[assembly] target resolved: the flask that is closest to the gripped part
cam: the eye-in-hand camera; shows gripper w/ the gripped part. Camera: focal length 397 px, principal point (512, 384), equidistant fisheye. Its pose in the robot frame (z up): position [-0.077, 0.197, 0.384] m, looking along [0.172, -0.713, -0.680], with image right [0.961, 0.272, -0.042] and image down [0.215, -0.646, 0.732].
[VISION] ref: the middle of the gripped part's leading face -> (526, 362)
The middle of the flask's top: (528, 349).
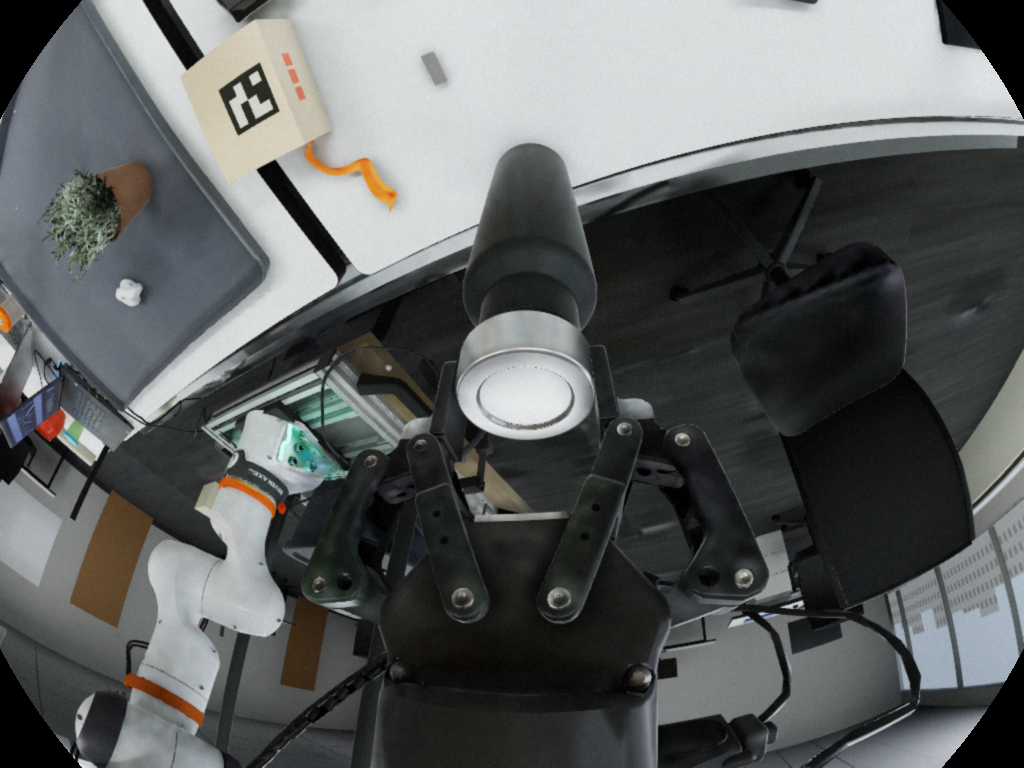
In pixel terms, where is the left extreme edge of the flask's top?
(475, 348)
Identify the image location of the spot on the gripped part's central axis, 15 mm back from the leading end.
(525, 388)
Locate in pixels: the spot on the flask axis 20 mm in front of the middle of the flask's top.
(528, 382)
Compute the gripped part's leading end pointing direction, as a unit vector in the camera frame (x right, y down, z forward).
[0.03, -0.74, 0.67]
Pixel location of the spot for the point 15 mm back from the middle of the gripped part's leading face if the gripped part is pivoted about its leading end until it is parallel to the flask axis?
(525, 387)
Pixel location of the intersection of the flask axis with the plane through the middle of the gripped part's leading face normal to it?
(528, 366)
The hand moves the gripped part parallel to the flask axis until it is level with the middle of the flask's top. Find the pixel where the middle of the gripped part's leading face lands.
(526, 345)
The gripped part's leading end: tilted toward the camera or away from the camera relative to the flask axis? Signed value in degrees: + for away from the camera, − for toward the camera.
-1
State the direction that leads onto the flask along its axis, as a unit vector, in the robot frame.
[0.00, 0.00, -1.00]
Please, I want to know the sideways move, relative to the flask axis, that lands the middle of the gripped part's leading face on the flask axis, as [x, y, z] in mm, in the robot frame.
[1.7, -1.9, 0.0]
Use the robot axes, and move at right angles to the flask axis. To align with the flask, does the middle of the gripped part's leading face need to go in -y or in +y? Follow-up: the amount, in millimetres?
-y, 2 mm
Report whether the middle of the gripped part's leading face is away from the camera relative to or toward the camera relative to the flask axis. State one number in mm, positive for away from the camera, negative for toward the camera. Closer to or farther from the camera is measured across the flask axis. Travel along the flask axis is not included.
-2
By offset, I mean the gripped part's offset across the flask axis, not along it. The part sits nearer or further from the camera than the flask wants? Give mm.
Nearer, 2 mm.
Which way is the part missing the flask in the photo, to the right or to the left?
It's missing it to the left.
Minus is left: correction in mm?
1 mm
